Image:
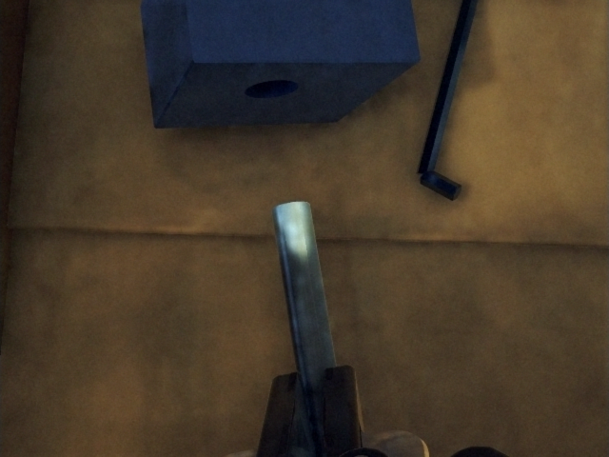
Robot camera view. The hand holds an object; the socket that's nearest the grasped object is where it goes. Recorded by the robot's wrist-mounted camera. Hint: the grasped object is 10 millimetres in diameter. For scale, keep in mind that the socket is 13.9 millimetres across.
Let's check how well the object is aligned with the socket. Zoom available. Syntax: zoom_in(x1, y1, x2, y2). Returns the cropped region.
zoom_in(100, 50, 440, 390)
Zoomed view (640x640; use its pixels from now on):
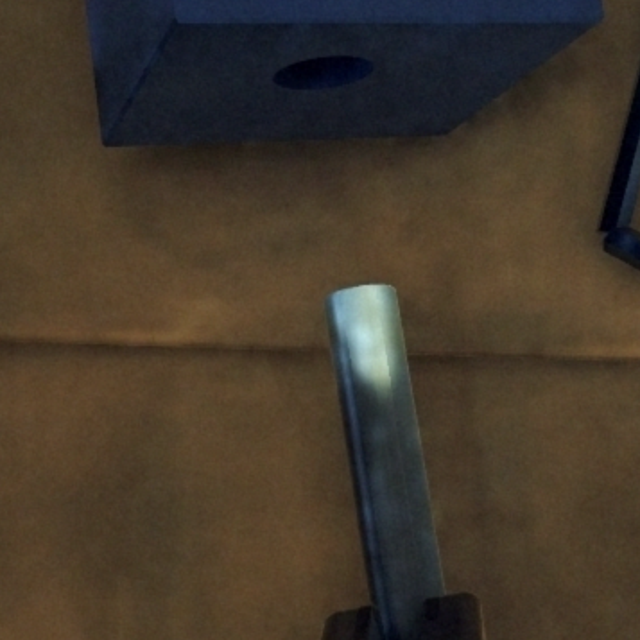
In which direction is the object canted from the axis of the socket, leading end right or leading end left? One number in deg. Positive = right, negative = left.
-1
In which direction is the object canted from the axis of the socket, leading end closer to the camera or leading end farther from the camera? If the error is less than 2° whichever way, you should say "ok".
farther
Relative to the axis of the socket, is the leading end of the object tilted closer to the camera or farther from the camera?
farther
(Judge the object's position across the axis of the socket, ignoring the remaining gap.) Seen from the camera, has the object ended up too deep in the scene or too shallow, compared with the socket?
Too deep
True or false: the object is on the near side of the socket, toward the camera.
False
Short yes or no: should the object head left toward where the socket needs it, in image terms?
Yes
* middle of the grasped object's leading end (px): (359, 293)
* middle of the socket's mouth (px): (323, 73)
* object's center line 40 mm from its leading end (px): (406, 590)
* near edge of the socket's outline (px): (321, 57)
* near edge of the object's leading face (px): (357, 285)
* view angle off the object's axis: 77°
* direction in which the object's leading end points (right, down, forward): [-0.16, -0.97, 0.19]
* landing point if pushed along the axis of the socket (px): (329, 76)
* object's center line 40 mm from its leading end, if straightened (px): (399, 590)
